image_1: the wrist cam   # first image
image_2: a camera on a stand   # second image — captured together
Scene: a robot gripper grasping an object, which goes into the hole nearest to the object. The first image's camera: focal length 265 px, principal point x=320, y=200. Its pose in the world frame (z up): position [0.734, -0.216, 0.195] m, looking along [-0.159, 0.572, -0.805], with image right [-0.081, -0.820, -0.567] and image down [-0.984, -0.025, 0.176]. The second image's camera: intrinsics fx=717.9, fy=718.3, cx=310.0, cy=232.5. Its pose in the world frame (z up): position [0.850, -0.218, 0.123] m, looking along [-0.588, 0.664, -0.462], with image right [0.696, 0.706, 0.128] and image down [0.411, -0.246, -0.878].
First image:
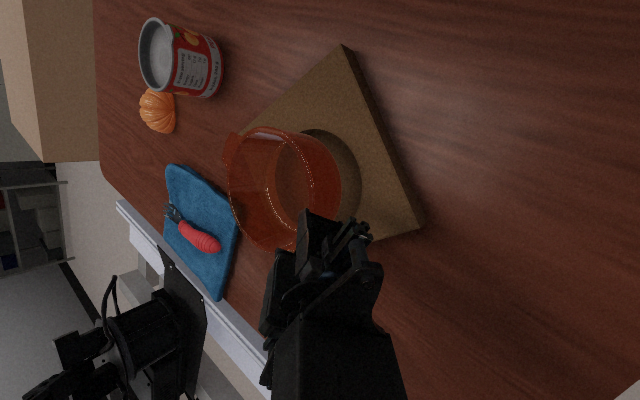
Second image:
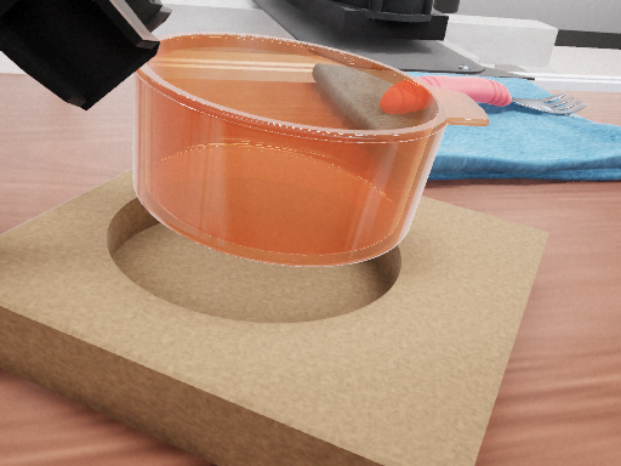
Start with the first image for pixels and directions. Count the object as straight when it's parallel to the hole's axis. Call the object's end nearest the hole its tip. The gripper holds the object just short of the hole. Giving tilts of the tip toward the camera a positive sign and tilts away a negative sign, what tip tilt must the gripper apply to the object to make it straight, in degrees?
-2.1°
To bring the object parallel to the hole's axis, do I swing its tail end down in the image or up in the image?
down
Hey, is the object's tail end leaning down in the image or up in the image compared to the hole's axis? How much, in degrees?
up, 2.2 degrees
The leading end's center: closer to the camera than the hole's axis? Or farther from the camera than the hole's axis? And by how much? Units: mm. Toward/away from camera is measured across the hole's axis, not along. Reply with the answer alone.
farther, 5.2 mm
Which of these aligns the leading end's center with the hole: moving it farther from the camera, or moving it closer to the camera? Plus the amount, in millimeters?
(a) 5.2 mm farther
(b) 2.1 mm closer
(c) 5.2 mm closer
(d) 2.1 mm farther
c
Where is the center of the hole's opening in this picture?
x=313, y=183
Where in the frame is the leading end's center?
x=300, y=186
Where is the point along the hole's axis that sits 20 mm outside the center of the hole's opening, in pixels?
x=298, y=187
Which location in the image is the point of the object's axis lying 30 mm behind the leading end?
x=272, y=190
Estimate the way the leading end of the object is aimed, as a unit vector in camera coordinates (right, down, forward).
[0.60, -0.14, 0.78]
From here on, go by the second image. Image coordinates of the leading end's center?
x=273, y=199
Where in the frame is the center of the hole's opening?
x=257, y=237
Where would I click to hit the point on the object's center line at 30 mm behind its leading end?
x=290, y=102
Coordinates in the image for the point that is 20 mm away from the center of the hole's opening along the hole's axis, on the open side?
x=264, y=176
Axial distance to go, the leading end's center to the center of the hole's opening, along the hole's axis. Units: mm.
11.5 mm
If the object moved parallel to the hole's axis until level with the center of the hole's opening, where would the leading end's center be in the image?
x=269, y=233
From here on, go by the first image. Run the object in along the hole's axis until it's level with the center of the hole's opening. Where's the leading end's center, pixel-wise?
x=308, y=184
